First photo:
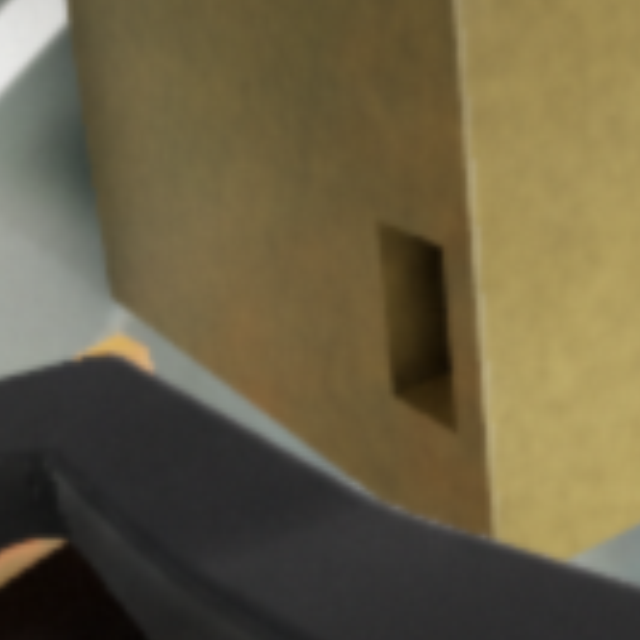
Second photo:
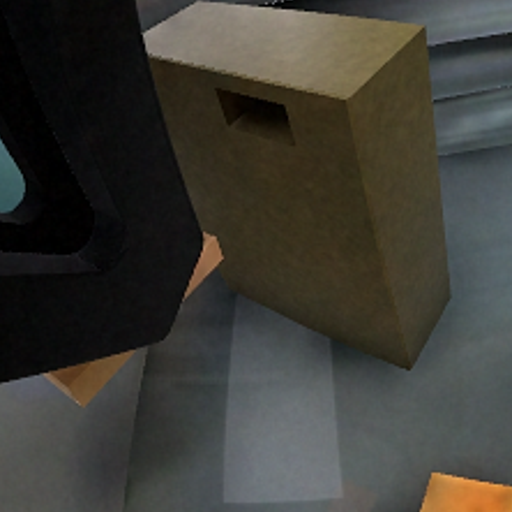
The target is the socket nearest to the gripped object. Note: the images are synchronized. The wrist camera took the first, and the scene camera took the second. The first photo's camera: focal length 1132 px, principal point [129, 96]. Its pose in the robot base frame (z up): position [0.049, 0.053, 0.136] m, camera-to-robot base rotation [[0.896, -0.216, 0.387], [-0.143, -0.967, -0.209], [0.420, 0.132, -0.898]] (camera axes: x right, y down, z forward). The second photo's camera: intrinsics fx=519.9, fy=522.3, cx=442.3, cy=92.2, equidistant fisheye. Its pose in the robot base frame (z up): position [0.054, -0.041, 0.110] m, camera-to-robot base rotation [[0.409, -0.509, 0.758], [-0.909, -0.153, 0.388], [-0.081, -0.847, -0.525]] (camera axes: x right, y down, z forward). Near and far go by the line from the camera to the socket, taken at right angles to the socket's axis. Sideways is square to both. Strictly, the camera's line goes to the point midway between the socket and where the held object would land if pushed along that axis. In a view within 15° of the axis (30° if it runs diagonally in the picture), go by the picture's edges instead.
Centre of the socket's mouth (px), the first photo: [415, 325]
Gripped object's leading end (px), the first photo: [149, 405]
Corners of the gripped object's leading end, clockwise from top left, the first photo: [118, 333], [146, 347], [181, 477], [152, 459]
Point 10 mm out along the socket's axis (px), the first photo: [307, 365]
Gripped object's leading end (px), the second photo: [189, 237]
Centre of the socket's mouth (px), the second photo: [254, 116]
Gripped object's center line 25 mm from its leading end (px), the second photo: [65, 356]
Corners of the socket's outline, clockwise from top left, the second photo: [215, 87], [284, 104], [296, 147], [228, 127]
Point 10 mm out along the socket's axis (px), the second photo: [210, 154]
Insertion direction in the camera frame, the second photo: [0.41, -0.51, 0.76]
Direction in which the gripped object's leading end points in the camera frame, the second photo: [0.31, -0.39, 0.87]
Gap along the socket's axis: 20 mm
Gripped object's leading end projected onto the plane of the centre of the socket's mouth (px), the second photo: [275, 152]
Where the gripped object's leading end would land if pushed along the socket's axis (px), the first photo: [367, 326]
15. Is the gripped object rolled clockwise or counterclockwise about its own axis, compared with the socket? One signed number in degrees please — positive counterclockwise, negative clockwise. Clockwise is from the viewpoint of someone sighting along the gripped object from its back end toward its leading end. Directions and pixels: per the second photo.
-0.2
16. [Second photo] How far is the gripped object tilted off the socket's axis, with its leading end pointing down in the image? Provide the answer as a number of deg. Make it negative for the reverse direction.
+2.2
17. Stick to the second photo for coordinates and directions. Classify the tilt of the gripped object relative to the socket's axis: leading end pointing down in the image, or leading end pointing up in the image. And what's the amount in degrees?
Down, 2.2°
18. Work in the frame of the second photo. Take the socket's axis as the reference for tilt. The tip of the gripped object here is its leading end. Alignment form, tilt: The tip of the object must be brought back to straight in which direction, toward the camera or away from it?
The tip must be brought back 10.6° toward the camera.
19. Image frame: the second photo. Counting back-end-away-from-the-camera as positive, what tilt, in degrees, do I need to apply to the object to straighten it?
10.6 degrees
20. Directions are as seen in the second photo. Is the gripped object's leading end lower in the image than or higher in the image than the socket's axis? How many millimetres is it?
Lower, 6 mm
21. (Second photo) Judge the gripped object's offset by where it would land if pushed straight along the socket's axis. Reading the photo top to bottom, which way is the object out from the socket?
Toward the bottom
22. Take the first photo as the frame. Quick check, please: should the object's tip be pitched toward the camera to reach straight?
Yes
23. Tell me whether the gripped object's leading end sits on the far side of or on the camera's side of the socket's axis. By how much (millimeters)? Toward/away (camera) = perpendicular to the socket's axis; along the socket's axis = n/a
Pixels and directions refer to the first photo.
Far side, 7 mm
